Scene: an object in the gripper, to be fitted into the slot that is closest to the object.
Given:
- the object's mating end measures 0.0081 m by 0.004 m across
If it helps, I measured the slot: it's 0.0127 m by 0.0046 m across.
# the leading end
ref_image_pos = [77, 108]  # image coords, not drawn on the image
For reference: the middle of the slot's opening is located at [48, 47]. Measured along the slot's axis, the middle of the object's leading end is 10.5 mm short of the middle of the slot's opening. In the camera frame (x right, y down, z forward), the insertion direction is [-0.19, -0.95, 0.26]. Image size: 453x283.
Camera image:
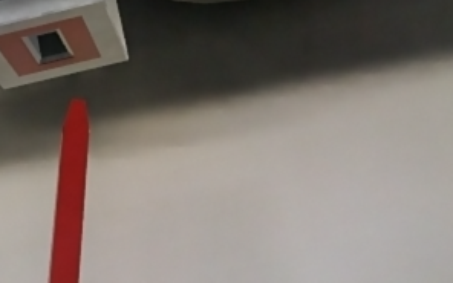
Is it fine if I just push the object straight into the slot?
Not yet. Tilt the object's tail end 14° right and 14° to the far side, pivoting on its leading end. Twist it 14° counterclockwise, as seen from its tail end. Move the object 2.6 mm left. Then slide it straight in.
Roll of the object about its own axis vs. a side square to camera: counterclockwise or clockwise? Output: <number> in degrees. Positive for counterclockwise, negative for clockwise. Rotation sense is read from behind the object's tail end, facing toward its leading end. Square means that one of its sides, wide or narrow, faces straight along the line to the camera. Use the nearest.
-2
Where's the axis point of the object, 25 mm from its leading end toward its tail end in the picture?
[64, 260]
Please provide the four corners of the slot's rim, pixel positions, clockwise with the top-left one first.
[24, 37], [56, 30], [70, 55], [40, 62]
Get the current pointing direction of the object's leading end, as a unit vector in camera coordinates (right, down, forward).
[0.07, -0.88, 0.48]
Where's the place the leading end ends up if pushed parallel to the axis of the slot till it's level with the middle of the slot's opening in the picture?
[64, 43]
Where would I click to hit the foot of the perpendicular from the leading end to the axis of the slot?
[60, 111]
